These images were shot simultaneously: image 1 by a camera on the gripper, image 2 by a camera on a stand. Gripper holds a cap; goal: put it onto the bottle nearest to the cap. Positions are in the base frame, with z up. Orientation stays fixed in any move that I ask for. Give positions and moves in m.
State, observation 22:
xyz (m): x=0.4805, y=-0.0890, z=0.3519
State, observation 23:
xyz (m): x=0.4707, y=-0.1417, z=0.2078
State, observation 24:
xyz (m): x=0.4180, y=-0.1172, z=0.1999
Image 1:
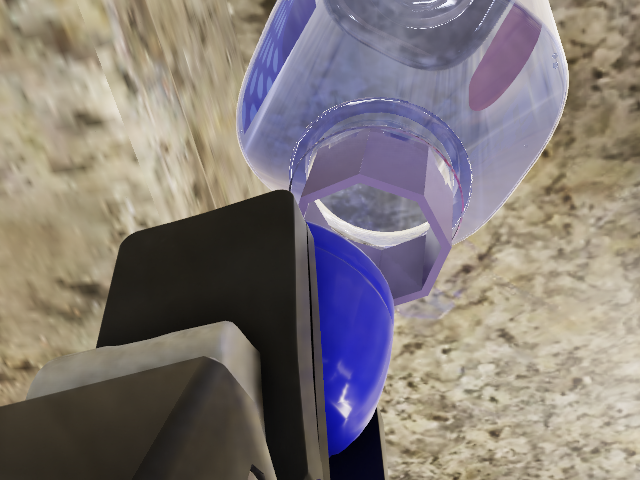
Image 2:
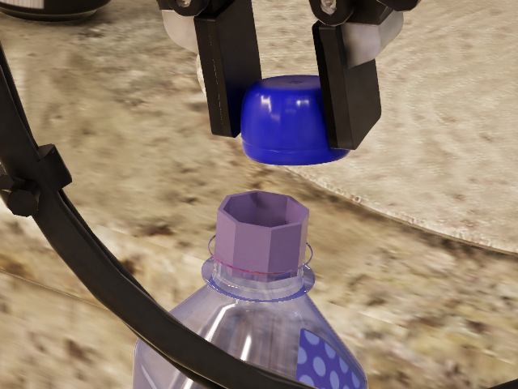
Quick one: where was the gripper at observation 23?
x=0.4707, y=-0.1417, z=0.2078
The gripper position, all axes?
x=0.4180, y=-0.1172, z=0.1999
